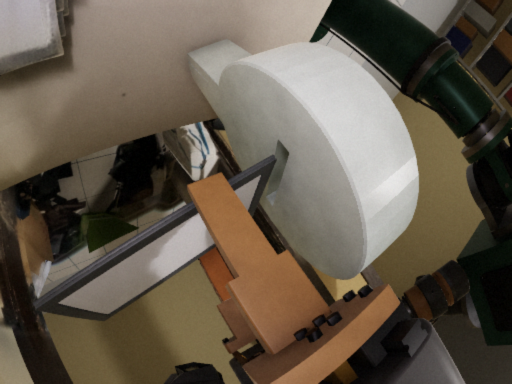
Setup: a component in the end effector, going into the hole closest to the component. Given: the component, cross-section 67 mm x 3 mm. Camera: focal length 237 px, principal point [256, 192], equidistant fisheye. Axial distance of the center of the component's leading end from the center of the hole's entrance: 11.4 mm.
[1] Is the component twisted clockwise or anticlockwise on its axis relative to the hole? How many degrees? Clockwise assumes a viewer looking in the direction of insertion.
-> anticlockwise, 3 degrees
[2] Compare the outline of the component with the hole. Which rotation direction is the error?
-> Counterclockwise
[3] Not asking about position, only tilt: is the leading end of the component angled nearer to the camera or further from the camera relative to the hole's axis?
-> further
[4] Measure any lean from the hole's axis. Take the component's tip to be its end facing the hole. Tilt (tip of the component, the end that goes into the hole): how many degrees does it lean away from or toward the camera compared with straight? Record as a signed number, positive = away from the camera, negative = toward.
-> 16°
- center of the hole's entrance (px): [274, 180]
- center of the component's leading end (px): [259, 195]
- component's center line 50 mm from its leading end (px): [182, 246]
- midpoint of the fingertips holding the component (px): [204, 226]
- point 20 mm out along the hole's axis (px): [244, 198]
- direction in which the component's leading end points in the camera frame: [0.74, -0.48, 0.48]
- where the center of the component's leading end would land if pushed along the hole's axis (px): [276, 185]
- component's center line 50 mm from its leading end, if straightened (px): [180, 241]
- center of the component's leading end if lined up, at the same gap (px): [257, 190]
